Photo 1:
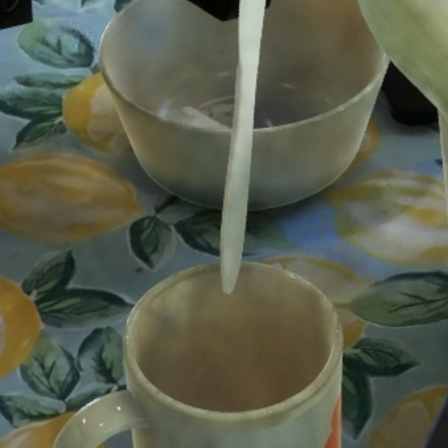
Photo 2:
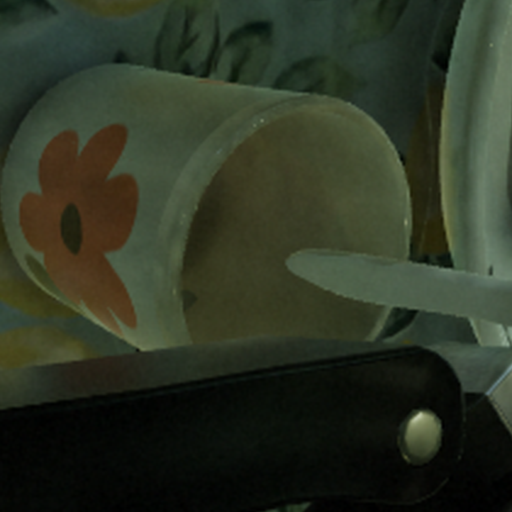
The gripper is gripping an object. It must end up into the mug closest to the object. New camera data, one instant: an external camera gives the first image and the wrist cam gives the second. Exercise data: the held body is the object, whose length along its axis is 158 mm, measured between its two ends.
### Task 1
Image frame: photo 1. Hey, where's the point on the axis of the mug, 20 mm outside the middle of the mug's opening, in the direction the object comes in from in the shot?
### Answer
(231, 297)

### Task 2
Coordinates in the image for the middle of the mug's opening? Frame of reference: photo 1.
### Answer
(232, 336)

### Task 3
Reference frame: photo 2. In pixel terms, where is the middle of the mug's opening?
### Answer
(302, 257)

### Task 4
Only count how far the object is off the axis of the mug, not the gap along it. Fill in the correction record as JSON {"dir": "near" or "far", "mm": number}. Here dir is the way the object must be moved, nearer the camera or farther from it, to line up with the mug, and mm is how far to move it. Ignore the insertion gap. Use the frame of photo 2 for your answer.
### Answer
{"dir": "far", "mm": 12.6}

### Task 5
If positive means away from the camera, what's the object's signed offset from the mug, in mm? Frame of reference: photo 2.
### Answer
-12.6 mm

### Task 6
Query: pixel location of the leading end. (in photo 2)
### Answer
(289, 264)

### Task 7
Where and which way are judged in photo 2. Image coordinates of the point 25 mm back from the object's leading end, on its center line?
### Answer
(338, 272)

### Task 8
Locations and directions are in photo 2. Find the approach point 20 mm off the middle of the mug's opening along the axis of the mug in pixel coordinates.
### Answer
(356, 276)

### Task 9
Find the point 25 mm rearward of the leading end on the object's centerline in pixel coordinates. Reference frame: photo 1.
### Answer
(233, 234)

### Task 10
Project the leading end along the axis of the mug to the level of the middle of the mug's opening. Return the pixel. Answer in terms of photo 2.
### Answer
(264, 255)

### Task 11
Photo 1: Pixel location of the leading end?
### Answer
(228, 293)

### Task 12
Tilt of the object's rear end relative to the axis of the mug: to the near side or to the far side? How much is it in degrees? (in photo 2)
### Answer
17.4° to the near side

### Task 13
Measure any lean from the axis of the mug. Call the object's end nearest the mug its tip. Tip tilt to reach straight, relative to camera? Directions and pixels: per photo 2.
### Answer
17.4° toward the camera.

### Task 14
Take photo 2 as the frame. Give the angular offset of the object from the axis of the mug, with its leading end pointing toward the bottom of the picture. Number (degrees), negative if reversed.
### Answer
4.9

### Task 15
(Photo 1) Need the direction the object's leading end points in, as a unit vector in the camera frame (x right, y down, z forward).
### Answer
[-0.09, 0.94, 0.32]

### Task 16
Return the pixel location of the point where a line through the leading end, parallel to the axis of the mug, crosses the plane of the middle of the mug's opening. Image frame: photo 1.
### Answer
(228, 312)
